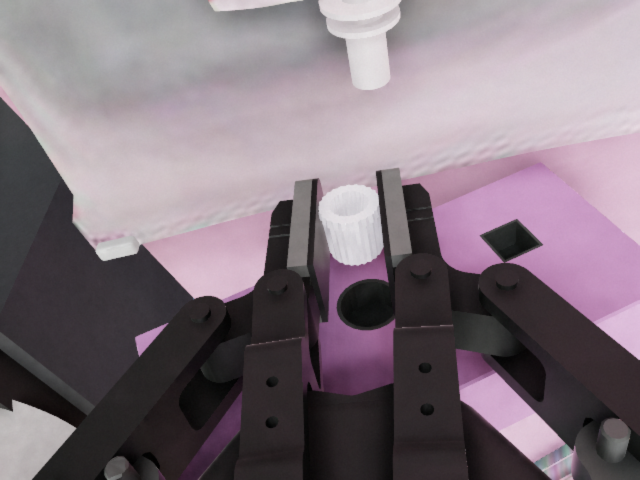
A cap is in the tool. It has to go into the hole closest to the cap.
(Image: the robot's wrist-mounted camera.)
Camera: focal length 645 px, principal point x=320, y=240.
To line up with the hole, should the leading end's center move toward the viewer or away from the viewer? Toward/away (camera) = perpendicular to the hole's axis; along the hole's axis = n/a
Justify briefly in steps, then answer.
Leading end at x=357, y=249, hole at x=368, y=303
Gap along the axis ≈ 15.5 mm
Pushed straight in, it lands at x=365, y=284
Its miss has a component of 20.1 px away from the viewer
Scale that way ≈ 2.53 px/mm
Offset = 20.1 / 2.53 = 7.9 mm
Answer: Toward
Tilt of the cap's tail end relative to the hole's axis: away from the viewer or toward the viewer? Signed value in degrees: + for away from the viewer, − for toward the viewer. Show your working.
If it were straight, the cap would be seen about 44° from end-on
It's seen about 48° from end-on
Its tail end leans 48 - 44 = 4° away from the viewer, so its leading end points toward the viewer
Answer: 4
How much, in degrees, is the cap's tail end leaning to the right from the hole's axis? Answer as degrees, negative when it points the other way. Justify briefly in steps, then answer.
Leading end at x=357, y=249
10 mm back along its center line: x=352, y=223
If it were straight, that would be at x=352, y=224
The difference has a component of 0.5 px to the right
At about 3.58 px/mm, that's 0.5 / 3.58 = 0.1 mm
Its tail end leans asin(0.1 / 10) = 1° that way, so its leading end points to the left
Answer: 1
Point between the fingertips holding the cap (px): x=352, y=214
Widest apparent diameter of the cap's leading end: 54 px
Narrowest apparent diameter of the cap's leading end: 36 px
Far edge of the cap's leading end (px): x=354, y=232
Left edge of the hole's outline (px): x=340, y=309
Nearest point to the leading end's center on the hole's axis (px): x=361, y=269
